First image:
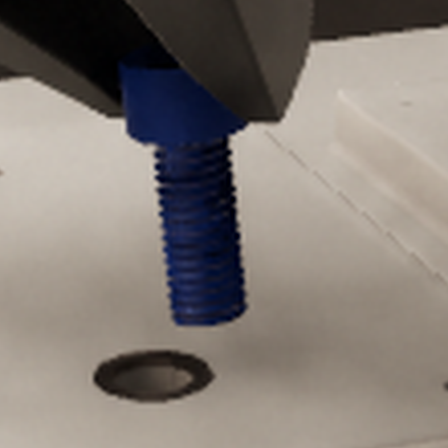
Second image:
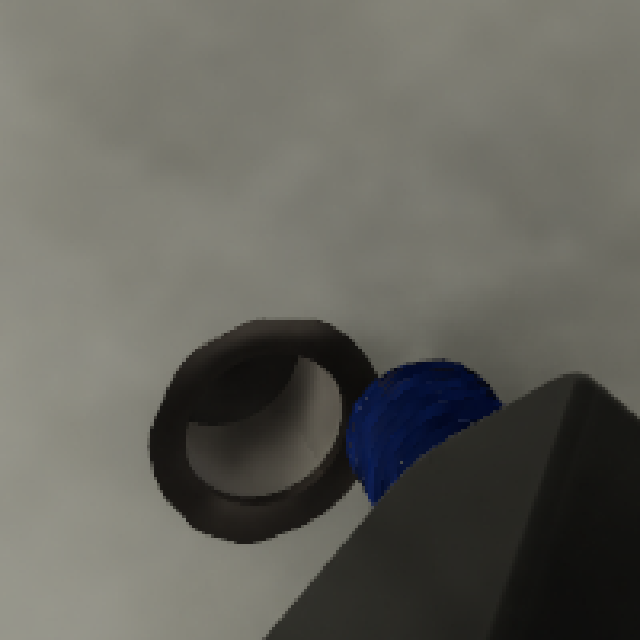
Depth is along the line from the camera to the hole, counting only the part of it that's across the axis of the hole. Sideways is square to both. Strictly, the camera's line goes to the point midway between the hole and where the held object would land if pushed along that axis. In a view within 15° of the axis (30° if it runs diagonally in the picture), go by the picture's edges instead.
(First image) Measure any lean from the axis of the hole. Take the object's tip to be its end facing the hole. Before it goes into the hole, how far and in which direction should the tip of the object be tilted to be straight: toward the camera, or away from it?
3° away from the camera
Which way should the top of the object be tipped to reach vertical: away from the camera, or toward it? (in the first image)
toward
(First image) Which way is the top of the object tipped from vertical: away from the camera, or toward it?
away
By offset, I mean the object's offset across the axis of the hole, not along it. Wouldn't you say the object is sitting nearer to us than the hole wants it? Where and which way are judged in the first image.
No
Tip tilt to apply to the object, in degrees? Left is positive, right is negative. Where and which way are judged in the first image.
+5°
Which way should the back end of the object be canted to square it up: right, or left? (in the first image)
It should be canted right.
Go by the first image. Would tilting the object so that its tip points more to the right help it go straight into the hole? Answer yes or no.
no
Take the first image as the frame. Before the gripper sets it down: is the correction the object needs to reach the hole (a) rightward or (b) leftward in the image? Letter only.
b
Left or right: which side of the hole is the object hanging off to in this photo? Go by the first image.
right
